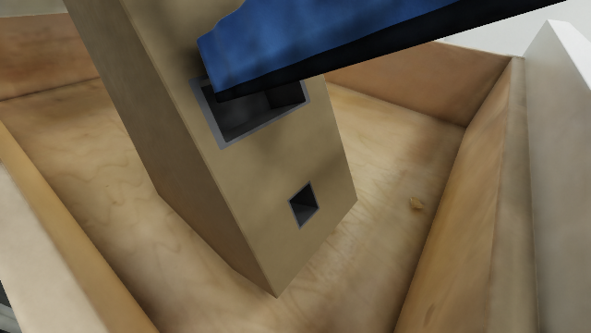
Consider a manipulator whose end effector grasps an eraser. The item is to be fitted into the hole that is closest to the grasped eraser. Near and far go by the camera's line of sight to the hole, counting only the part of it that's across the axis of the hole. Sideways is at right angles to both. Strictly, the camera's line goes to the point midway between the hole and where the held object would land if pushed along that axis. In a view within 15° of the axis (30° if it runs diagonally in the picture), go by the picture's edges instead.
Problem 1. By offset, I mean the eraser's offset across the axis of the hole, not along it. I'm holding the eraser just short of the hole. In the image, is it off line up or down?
up
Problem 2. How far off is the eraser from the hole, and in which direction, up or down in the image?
12.1 mm up
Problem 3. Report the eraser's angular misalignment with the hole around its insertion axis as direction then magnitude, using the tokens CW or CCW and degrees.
CW 5
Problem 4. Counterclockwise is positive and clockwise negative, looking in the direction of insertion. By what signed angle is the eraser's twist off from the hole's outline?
-5°
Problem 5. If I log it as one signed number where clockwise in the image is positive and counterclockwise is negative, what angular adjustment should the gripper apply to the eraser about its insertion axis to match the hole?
-5°
